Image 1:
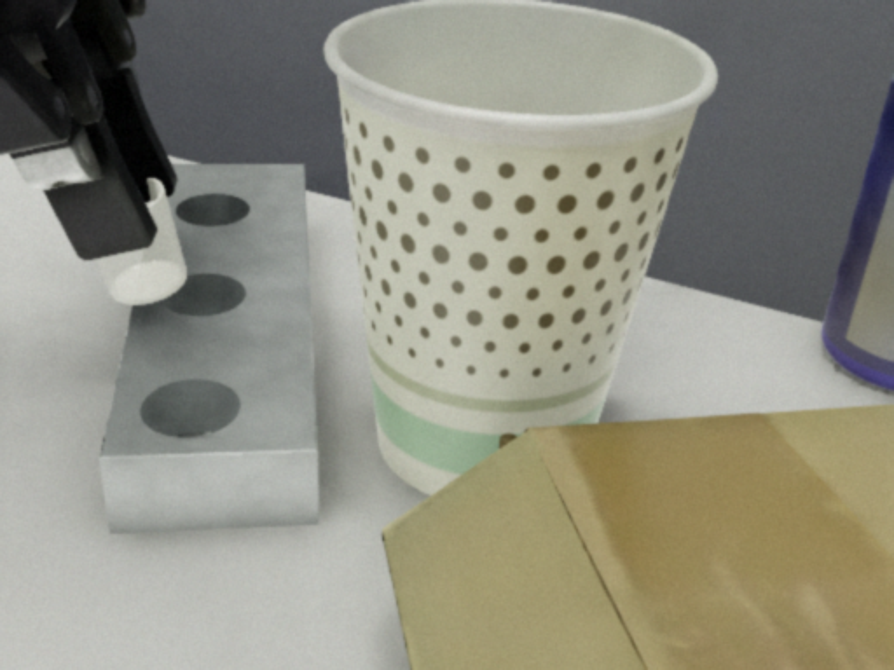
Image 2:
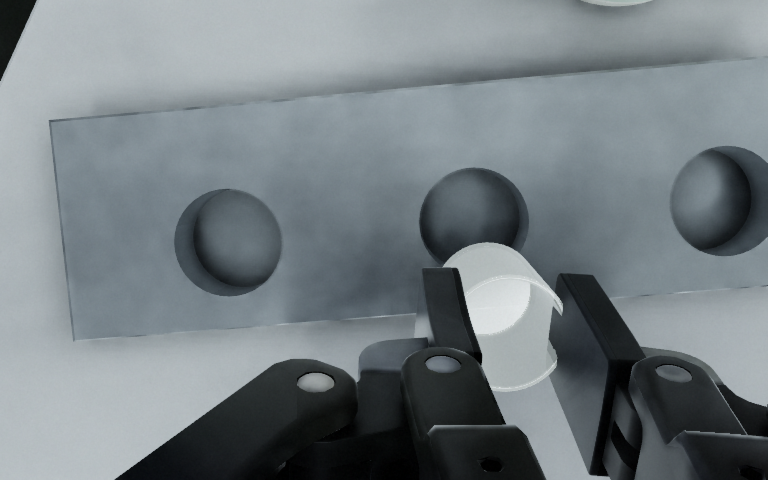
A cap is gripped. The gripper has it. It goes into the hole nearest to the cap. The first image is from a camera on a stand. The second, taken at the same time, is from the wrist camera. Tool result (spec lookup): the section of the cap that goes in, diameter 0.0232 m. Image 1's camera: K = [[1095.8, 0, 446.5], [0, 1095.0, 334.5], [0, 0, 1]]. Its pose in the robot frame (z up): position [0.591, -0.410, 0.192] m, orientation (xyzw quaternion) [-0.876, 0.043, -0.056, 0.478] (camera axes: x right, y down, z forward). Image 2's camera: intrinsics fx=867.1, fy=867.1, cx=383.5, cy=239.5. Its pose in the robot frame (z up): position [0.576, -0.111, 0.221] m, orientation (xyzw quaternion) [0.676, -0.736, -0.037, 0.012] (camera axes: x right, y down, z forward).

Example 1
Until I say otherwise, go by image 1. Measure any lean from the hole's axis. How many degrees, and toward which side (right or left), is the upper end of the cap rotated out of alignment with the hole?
10° to the left
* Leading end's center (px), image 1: (149, 283)
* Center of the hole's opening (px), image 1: (203, 294)
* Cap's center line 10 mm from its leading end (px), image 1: (139, 254)
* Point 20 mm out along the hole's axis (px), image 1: (199, 233)
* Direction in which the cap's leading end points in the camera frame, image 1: [0.11, 0.79, 0.60]
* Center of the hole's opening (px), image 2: (474, 222)
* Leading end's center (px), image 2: (484, 290)
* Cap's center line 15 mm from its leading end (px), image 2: (496, 311)
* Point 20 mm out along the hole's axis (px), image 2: (481, 227)
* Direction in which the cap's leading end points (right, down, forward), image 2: [-0.04, -0.24, 0.97]
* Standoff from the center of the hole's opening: 4.4 mm
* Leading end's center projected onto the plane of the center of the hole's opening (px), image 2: (483, 288)
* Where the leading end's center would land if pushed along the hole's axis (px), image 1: (150, 296)

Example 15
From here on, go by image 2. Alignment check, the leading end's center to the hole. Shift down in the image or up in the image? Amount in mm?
15.0 mm up
